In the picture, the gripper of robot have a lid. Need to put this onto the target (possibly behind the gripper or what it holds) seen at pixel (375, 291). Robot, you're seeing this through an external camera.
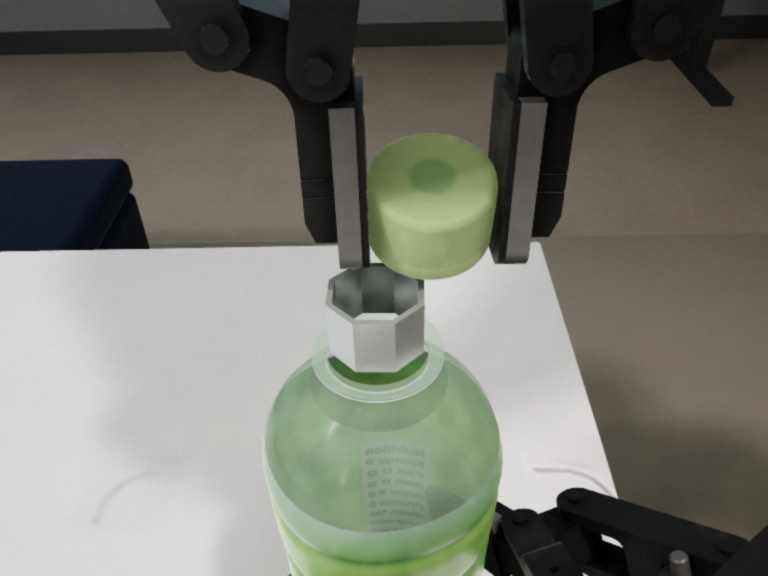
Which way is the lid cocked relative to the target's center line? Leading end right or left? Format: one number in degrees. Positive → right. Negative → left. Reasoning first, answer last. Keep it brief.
Leading end at [428, 229]
10 mm back along its center line: [430, 201]
If it were straight, that would be at [429, 192]
The difference has a component of 0.9 px right
At about 4.45 px/mm, that's 0.9 / 4.45 = 0.2 mm
Its upper end leans asin(0.2 / 10) = 1° that way, so its leading end points left
Answer: -1

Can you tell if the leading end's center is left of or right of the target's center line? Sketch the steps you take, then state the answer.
Leading end at [428, 229], target at [375, 291]
Gap along the axis ≈ 8.1 mm
Pushed straight on, it lands at [428, 257]
Its miss has a component of 52.6 px right
Scale that way ≈ 4.24 px/mm
Offset = 52.6 / 4.24 = 12.4 mm
Answer: Right

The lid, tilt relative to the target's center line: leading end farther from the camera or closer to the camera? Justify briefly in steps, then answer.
Leading end at [428, 229]
10 mm back along its center line: [430, 201]
If it were straight, that would be at [429, 192]
The difference has a component of 6.8 px closer to the camera
At about 2.33 px/mm, that's 6.8 / 2.33 = 2.9 mm
Its upper end leans asin(2.9 / 10) = 17° that way, so its leading end points farther from the camera
Answer: Farther

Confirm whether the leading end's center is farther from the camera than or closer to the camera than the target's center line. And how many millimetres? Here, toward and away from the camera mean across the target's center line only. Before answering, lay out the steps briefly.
Leading end at [428, 229], target at [375, 291]
Gap along the axis ≈ 8.1 mm
Pushed straight on, it lands at [428, 257]
Its miss has a component of 34.2 px farther from the camera
Scale that way ≈ 2.59 px/mm
Offset = 34.2 / 2.59 = 13.2 mm
Answer: Farther, 13.2 mm

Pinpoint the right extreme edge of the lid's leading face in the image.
[490, 229]

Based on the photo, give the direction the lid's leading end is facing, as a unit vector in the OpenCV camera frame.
[0.01, 0.57, 0.83]

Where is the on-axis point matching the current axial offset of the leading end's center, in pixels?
[374, 263]
